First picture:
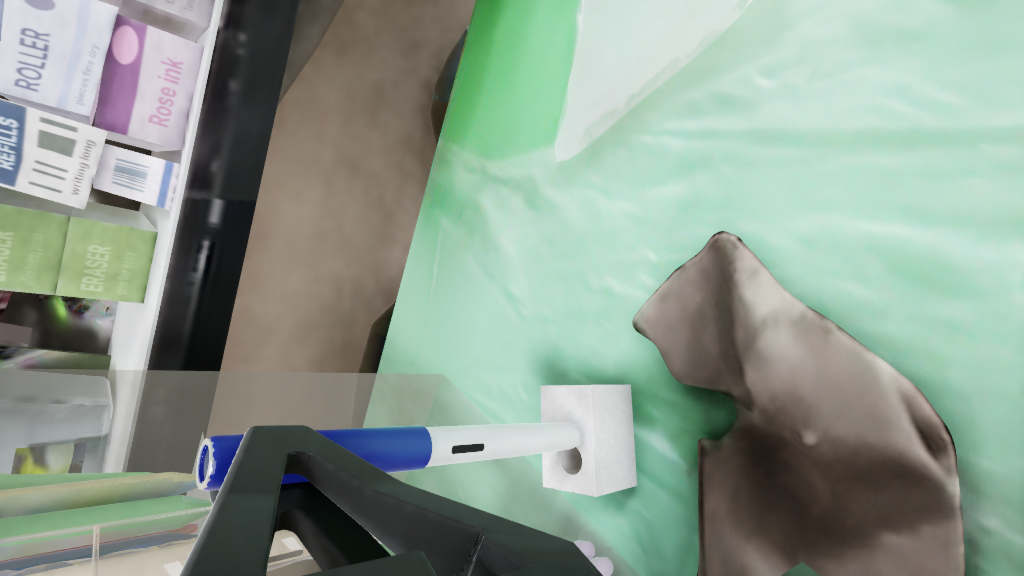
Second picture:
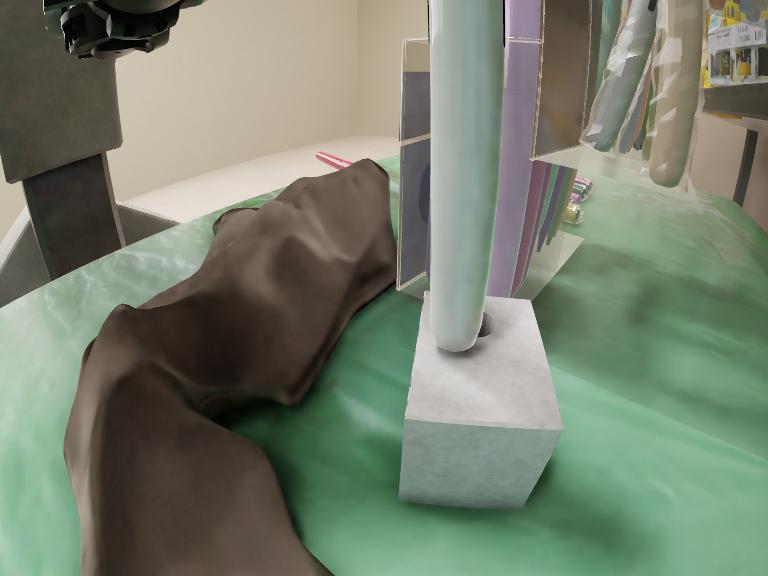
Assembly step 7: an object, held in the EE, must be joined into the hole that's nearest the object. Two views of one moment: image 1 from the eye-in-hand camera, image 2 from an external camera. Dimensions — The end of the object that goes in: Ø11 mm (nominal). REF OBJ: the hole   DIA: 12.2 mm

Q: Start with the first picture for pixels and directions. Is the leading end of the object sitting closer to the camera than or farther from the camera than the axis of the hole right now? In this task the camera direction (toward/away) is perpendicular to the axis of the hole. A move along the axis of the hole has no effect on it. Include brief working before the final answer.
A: The first picture: leading end at (575, 435), hole at (570, 459)
The second picture: leading end at (453, 342), hole at (470, 322)
Let g be the gap along the axis, d the offset away from the first picture's camera, and s the offset downward in the first picture
s ≈ -9.5 mm
In the first picture it looks -3.9 mm out along the axis: 0.65 g + 0.76 d + 0.03 s = -3.9
In the second picture it looks -3.0 mm across the axis (right is positive): 0.96 d - 0.29 s = -3.0
Solving: g = 1.4 mm, d = -6.0 mm
=> closer

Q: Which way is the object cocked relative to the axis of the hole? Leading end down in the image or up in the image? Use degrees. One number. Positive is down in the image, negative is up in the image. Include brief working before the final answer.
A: Leading end at (575, 435)
50 mm back along its center line: (490, 441)
If it were straight, that would be at (486, 446)
The difference has a component of 3.5 px up in the image
At about 2.95 px/mm, that's 3.5 / 2.95 = 1.2 mm
Its rear end leans asin(1.2 / 50) = 1° that way, so its leading end points down in the image
=> 1

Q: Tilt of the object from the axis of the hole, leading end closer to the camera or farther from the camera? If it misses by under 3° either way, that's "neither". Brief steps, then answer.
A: If it were straight, the object would be seen about 39° from end-on
It's seen about 37° from end-on
Its rear end leans 39 - 37 = 2° closer to the camera, so its leading end points farther from the camera
=> neither

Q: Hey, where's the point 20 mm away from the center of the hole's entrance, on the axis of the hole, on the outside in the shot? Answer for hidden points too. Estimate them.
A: (539, 465)

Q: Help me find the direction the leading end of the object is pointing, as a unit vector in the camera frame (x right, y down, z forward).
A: [0.70, 0.17, 0.70]

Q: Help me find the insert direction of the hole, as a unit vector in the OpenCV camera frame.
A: [0.72, 0.13, 0.68]

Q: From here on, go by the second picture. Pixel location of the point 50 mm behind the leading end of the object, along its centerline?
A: (467, 94)

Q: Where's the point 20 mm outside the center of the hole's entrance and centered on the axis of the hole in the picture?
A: (481, 245)

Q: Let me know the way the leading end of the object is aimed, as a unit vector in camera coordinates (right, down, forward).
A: [0.03, 0.85, 0.52]

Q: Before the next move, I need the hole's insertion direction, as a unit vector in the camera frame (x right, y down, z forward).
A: [-0.01, 0.87, 0.50]

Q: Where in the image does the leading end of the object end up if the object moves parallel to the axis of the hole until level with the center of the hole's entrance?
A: (452, 347)

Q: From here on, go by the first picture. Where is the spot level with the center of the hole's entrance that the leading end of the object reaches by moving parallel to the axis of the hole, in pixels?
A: (577, 435)

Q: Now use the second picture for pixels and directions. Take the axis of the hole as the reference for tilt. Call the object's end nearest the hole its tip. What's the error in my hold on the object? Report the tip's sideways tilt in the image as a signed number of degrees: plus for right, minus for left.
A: 2°

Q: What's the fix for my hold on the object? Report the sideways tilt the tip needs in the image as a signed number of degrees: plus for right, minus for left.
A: -2°
